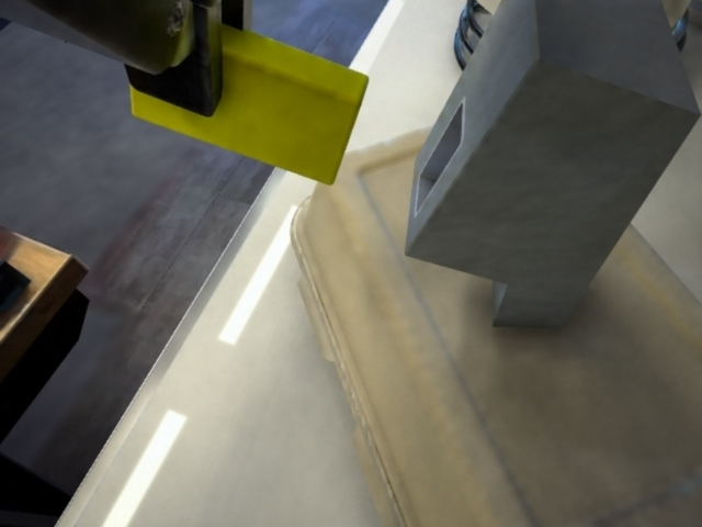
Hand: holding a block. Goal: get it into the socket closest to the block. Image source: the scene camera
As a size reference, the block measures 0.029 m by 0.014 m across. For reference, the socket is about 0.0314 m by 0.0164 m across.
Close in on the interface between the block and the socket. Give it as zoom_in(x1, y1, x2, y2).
zoom_in(140, 0, 560, 420)
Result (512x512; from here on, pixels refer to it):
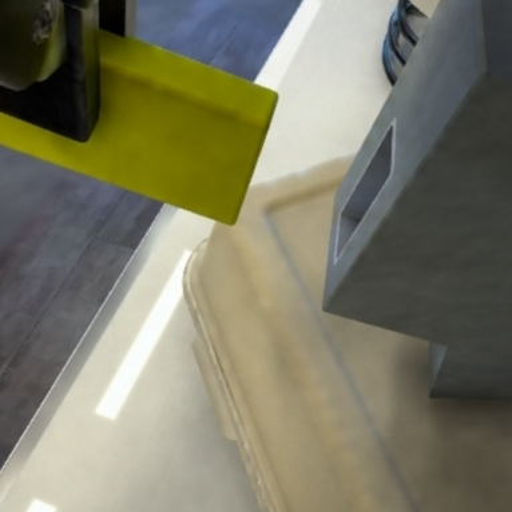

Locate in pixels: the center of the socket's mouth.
[362, 196]

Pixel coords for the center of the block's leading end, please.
[256, 163]

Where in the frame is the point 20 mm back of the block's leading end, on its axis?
[170, 132]

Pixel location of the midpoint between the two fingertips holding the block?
[67, 81]

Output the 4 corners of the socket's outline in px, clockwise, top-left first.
[393, 122], [390, 174], [335, 261], [340, 213]

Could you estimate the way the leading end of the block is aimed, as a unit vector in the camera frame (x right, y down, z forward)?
[0.94, 0.32, 0.10]

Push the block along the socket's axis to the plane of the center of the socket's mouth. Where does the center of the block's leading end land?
[366, 197]

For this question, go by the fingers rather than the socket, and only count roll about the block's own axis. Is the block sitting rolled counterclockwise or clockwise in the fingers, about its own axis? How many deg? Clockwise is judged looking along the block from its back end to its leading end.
Counterclockwise, 17 degrees

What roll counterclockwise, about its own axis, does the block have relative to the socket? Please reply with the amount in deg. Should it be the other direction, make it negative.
7

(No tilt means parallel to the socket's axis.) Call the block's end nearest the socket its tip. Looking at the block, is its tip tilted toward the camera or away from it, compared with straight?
toward

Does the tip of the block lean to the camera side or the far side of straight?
It leans to the camera side, by 3°.

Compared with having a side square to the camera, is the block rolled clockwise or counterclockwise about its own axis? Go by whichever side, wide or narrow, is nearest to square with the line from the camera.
Clockwise

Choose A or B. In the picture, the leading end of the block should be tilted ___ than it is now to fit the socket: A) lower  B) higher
B

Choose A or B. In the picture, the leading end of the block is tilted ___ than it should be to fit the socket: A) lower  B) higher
A

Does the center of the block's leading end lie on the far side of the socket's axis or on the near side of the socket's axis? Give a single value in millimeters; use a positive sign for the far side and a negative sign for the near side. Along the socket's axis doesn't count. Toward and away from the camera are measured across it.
-4.2

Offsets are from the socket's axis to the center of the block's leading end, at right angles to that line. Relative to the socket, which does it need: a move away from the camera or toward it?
away
